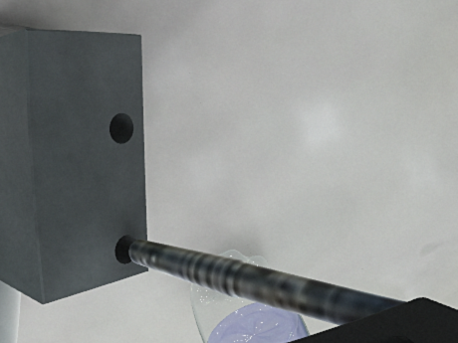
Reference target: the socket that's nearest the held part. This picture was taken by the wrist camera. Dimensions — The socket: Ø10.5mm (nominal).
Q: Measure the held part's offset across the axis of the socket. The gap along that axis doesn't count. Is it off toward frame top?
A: Yes

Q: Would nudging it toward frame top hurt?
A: Yes

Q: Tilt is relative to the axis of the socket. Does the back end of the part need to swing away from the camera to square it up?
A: Yes

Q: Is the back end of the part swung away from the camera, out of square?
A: No
